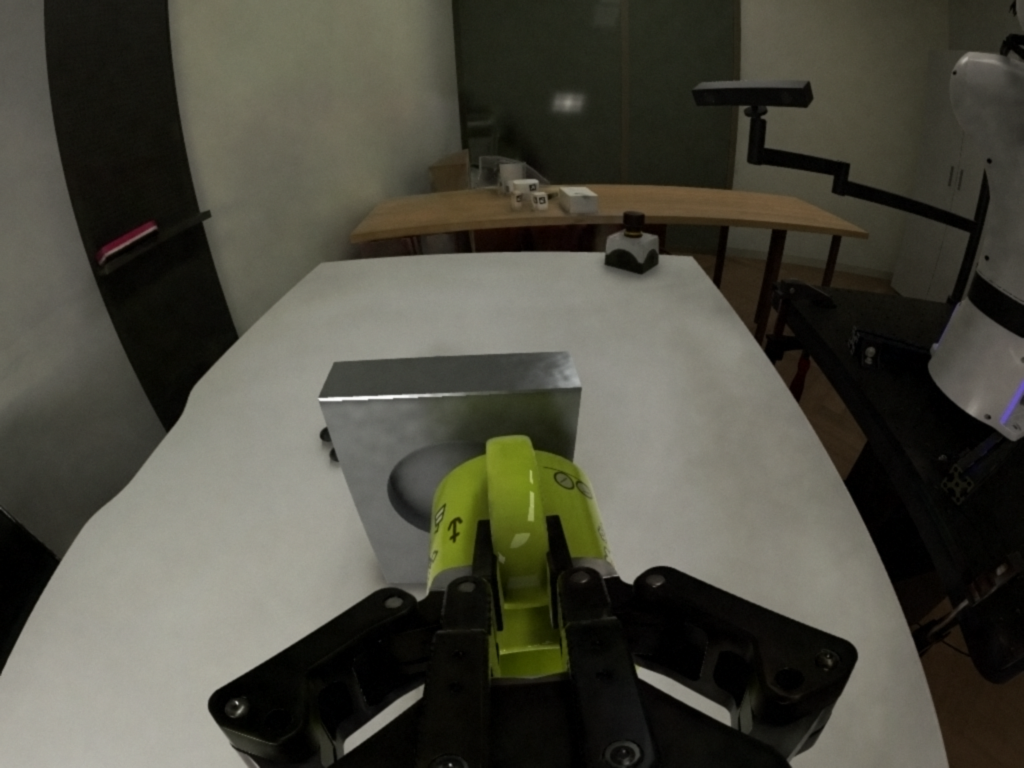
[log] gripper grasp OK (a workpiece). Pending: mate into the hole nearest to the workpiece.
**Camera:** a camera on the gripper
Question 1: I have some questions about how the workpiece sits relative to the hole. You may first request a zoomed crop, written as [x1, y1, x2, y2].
[280, 260, 730, 710]
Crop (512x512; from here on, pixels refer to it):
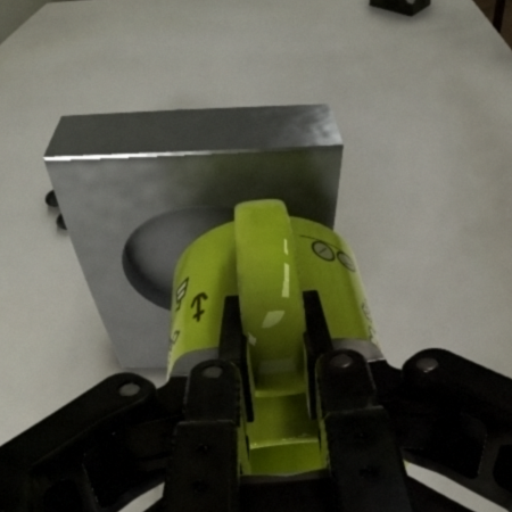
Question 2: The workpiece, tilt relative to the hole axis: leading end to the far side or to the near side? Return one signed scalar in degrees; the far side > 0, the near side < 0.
1
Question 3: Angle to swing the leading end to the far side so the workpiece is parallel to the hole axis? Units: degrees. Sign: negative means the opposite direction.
-1
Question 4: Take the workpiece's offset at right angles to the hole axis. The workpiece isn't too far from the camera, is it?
No, it isn't.
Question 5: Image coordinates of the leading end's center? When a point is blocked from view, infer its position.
(265, 281)
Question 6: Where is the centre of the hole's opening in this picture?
(207, 268)
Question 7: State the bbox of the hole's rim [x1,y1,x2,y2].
[122, 205, 292, 316]
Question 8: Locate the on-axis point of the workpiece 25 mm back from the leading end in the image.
(270, 326)
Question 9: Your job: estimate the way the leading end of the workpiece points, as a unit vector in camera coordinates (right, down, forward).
[-0.08, -0.56, 0.83]
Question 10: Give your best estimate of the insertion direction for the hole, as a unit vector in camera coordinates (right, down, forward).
[-0.07, -0.58, 0.81]
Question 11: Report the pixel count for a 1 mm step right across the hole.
2.0
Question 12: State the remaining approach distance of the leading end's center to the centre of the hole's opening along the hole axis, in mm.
18.8 mm
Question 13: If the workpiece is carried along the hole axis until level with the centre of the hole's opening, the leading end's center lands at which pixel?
(262, 251)
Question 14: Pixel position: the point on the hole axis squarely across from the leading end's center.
(207, 298)
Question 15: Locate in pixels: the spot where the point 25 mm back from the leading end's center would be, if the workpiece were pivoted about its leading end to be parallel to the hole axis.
(270, 327)
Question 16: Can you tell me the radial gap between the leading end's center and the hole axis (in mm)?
29.5
